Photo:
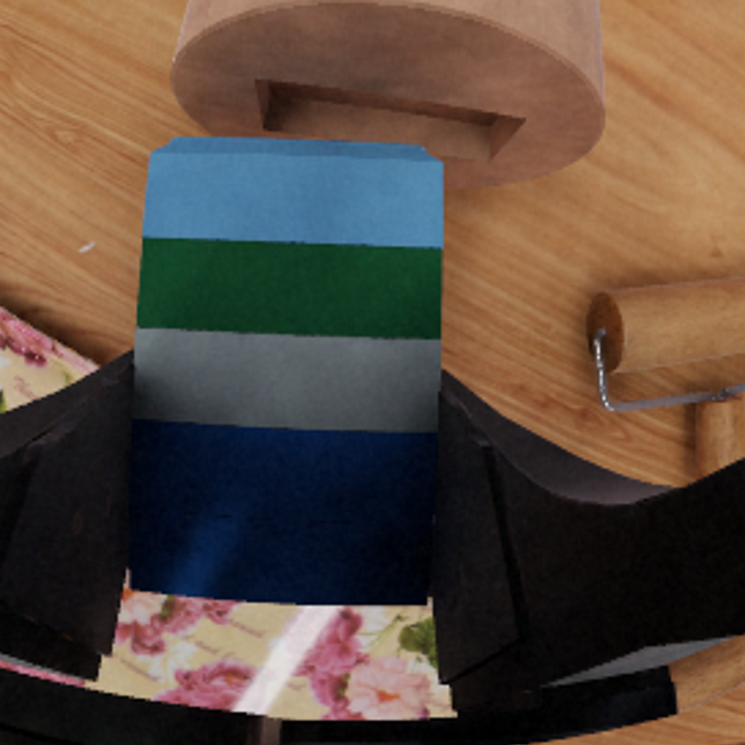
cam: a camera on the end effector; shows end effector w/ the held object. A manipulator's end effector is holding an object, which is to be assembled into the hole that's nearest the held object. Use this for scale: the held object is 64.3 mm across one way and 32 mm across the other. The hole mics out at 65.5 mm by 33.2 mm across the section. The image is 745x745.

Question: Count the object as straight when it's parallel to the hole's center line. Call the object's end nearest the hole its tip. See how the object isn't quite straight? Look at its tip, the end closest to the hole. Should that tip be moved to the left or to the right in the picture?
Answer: Right
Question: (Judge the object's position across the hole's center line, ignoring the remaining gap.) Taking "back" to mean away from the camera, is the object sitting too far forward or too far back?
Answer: too far forward
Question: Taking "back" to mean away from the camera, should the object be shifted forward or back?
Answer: back
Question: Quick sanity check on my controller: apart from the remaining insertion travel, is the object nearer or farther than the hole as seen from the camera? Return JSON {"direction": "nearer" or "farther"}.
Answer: {"direction": "nearer"}
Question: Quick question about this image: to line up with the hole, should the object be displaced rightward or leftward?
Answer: It should be displaced rightward.
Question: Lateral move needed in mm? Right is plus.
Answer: 21 mm
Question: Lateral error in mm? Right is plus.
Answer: -21 mm
